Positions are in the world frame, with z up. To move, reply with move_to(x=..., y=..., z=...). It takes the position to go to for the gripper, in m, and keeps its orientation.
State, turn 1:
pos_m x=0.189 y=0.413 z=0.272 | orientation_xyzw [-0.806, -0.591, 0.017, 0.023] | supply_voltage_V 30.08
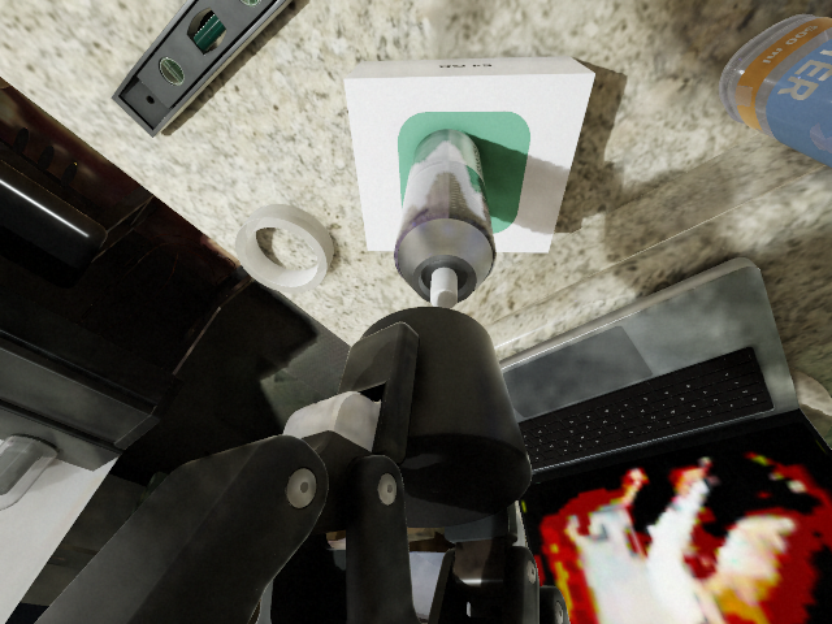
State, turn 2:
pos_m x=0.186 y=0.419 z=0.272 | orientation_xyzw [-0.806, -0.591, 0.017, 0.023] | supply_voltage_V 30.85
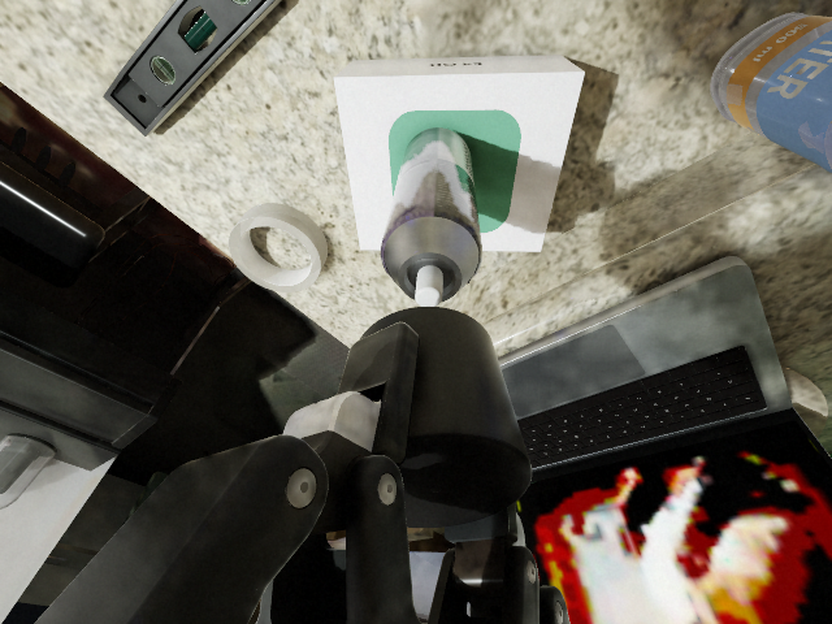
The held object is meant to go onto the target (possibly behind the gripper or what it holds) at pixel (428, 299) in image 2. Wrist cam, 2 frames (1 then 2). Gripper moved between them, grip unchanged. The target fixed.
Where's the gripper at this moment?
x=0.186 y=0.419 z=0.272
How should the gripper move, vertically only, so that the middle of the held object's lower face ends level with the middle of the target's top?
move_to(x=0.186, y=0.419, z=0.238)
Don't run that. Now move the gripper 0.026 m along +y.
move_to(x=0.186, y=0.445, z=0.272)
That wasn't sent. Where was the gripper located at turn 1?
x=0.189 y=0.413 z=0.272
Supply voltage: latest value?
30.85 V
